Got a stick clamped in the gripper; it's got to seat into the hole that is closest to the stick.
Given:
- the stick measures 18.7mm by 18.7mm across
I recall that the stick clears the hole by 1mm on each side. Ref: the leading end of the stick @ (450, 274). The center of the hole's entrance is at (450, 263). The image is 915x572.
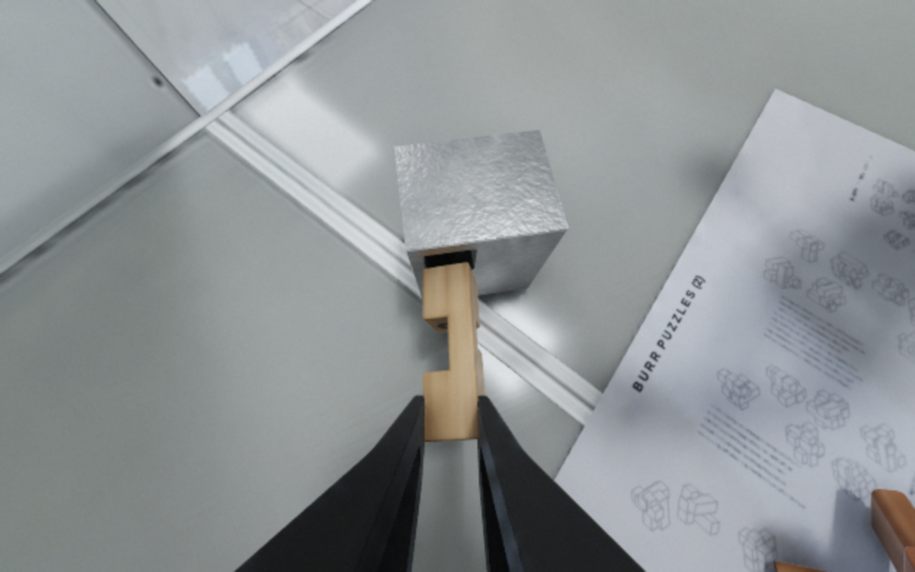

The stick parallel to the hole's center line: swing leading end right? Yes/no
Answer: no
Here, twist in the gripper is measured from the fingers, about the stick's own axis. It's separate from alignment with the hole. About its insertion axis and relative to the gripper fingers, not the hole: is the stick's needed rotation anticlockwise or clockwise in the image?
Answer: clockwise
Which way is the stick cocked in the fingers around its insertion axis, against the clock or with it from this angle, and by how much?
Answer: Against the clock, 13°
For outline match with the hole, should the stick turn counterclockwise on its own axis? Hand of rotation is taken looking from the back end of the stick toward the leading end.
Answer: no
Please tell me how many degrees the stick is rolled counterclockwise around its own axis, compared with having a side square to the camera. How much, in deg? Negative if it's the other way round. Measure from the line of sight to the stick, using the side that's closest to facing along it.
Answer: +13
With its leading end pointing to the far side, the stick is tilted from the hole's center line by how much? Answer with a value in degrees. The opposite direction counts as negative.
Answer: +7
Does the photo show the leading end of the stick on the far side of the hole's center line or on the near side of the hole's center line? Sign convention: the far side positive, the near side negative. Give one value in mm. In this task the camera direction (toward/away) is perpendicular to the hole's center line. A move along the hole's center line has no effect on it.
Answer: +5.2
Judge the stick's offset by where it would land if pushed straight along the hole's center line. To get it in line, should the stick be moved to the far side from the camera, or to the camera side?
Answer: To the camera side, 5.2 mm.
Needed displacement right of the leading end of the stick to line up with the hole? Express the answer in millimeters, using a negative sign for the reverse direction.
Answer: +0.4
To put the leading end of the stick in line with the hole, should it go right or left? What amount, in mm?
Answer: right, 0.4 mm
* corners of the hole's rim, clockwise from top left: (422, 256), (477, 248), (474, 269), (426, 276)
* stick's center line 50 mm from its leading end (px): (456, 402)
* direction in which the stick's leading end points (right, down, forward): [-0.04, -0.90, 0.43]
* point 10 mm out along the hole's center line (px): (453, 286)
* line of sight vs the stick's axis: 63°
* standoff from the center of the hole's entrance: 2.9 mm
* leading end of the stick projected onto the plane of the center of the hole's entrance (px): (449, 268)
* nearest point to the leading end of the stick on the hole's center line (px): (451, 270)
